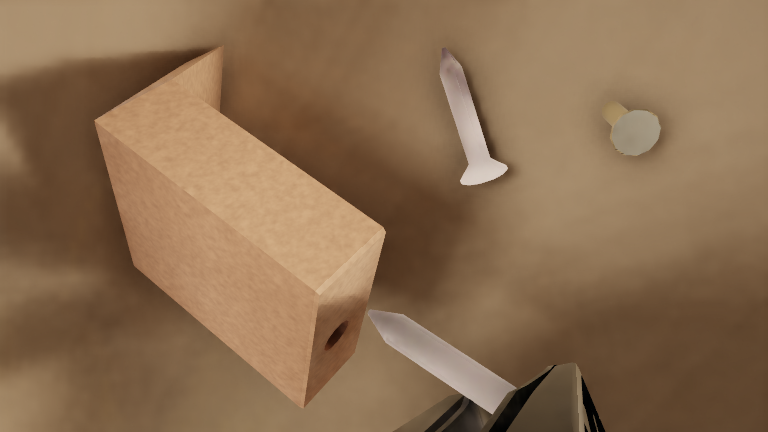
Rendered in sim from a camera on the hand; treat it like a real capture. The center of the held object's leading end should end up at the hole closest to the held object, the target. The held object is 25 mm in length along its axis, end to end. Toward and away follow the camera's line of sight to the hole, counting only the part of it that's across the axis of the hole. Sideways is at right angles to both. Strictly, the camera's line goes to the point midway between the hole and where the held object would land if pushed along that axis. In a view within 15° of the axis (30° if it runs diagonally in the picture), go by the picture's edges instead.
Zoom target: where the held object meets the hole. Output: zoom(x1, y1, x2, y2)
zoom(270, 172, 530, 432)
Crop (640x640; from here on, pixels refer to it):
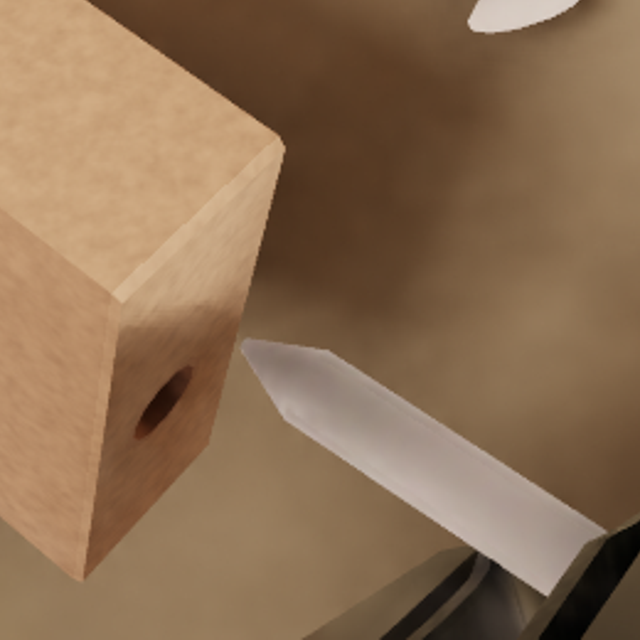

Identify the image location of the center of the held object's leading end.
[243, 343]

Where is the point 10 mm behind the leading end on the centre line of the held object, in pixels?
[400, 446]

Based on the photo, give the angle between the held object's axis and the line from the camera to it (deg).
74

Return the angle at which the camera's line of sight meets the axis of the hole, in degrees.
76

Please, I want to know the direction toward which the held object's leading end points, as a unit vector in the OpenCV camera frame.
[-0.81, -0.48, 0.34]

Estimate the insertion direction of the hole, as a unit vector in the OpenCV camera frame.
[-0.79, -0.55, 0.29]

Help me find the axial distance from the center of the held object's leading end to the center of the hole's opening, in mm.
2.3

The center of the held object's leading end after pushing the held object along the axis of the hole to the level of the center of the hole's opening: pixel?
[211, 318]

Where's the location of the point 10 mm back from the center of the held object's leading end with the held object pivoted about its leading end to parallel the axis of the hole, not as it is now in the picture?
[395, 458]

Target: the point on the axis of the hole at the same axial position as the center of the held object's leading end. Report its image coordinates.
[195, 427]

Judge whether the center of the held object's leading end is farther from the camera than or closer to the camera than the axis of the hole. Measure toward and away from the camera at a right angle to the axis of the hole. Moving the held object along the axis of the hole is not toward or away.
Closer

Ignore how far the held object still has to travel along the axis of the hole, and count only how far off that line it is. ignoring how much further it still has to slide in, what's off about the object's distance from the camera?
it's too close

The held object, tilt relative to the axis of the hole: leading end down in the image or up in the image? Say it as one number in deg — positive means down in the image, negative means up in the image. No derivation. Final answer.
3

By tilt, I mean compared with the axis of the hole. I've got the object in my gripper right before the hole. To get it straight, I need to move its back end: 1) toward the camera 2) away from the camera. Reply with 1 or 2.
2

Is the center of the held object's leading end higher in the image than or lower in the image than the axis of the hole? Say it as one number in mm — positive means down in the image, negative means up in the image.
-5.1

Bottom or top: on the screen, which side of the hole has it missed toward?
top
